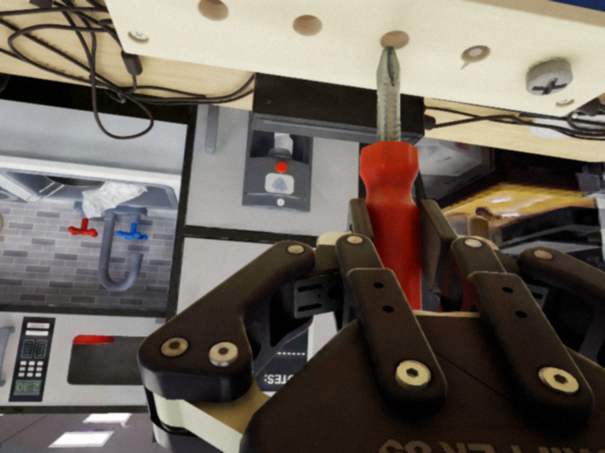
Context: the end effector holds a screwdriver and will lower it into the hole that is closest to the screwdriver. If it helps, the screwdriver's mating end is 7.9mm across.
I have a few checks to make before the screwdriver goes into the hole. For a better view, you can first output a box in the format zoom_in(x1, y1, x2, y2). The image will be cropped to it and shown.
zoom_in(330, 0, 430, 100)
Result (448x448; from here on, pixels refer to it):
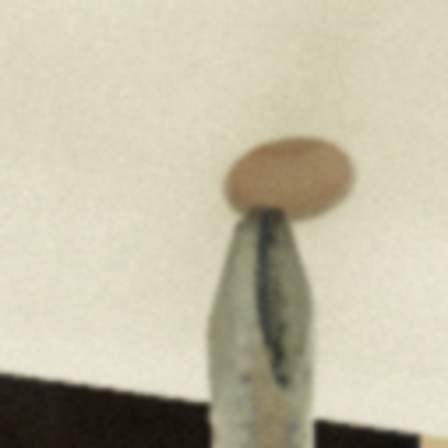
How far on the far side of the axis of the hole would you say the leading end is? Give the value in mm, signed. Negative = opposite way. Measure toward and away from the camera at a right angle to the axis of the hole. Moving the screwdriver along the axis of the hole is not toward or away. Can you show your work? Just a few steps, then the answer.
Leading end at (262, 216), hole at (289, 182)
Gap along the axis ≈ 1.1 mm
Pushed straight in, it lands at (262, 207)
Its miss has a component of 21.7 px away from the camera
Scale that way ≈ 6.39 px/mm
Offset = 21.7 / 6.39 = 3.4 mm
Answer: 3.4
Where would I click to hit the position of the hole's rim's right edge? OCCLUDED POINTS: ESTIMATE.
(351, 176)
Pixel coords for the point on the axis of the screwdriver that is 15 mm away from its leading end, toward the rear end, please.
(262, 345)
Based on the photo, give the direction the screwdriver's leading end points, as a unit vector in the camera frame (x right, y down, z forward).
[0.05, -0.97, 0.23]
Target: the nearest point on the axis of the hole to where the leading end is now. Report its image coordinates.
(289, 192)
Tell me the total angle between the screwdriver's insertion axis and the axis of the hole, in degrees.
1
